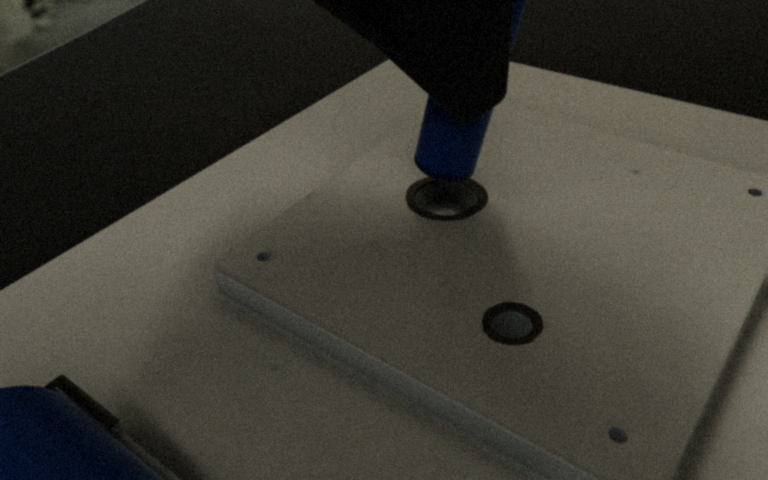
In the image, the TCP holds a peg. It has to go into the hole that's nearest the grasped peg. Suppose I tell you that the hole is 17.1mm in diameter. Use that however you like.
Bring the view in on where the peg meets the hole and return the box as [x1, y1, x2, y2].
[370, 100, 520, 250]
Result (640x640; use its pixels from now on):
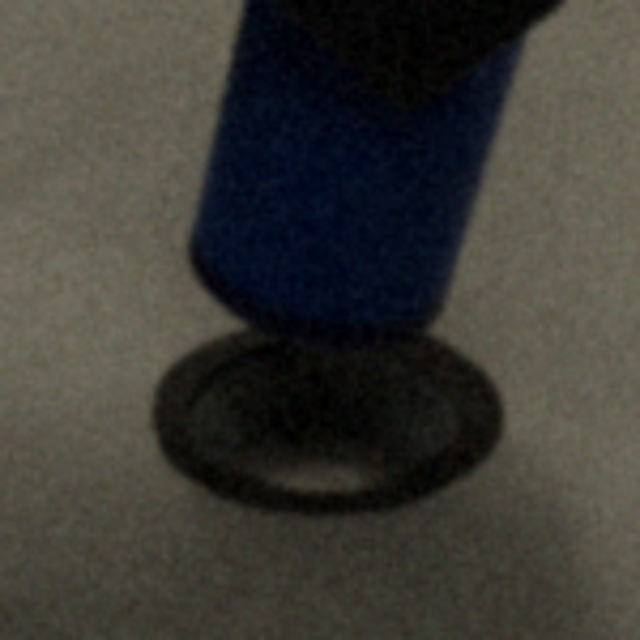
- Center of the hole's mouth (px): x=322, y=411
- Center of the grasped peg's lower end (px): x=315, y=277
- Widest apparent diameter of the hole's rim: 271 px
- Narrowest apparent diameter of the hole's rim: 155 px
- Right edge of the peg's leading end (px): x=444, y=300
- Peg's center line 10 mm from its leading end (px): x=353, y=137
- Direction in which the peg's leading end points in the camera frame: [-0.17, 0.75, 0.64]
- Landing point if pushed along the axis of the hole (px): x=315, y=411
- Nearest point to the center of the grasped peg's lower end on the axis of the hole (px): x=322, y=277
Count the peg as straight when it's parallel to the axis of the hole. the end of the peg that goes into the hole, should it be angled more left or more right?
right
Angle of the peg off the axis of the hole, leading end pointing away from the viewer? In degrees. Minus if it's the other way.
1
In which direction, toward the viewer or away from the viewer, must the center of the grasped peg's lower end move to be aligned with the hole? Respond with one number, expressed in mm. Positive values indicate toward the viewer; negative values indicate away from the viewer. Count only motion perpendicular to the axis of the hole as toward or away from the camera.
0.0
